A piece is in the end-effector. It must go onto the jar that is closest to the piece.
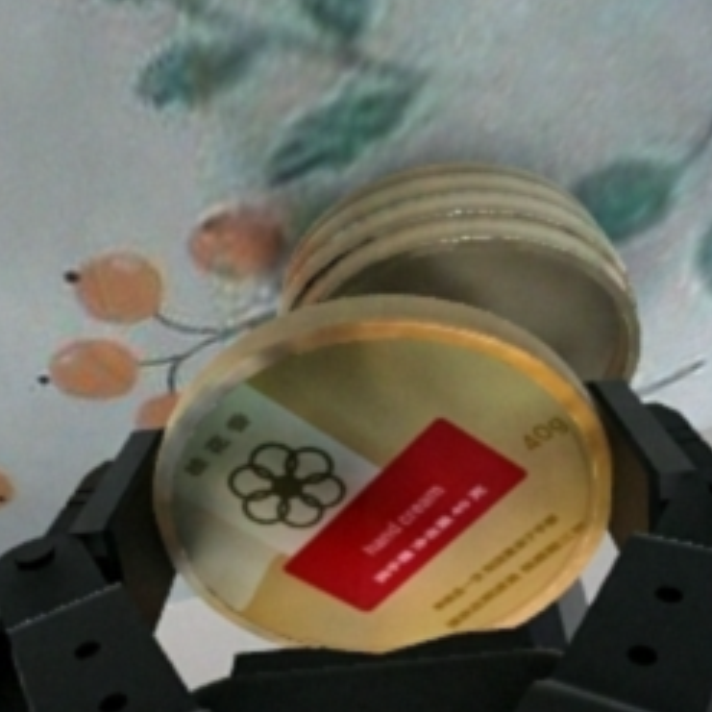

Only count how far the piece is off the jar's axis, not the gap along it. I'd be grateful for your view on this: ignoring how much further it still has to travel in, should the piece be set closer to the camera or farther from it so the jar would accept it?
farther
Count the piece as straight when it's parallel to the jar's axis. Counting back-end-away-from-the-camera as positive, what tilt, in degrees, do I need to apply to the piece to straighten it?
12.8 degrees
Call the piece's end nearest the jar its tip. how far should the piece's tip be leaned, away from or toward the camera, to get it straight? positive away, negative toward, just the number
-12.8°
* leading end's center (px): [382, 485]
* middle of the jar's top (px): [460, 378]
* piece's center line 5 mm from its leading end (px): [383, 506]
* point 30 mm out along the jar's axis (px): [486, 507]
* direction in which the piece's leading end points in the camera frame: [-0.02, -0.51, 0.86]
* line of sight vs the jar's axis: 49.1 deg
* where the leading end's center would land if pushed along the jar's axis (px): [370, 363]
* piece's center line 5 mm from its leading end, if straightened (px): [384, 510]
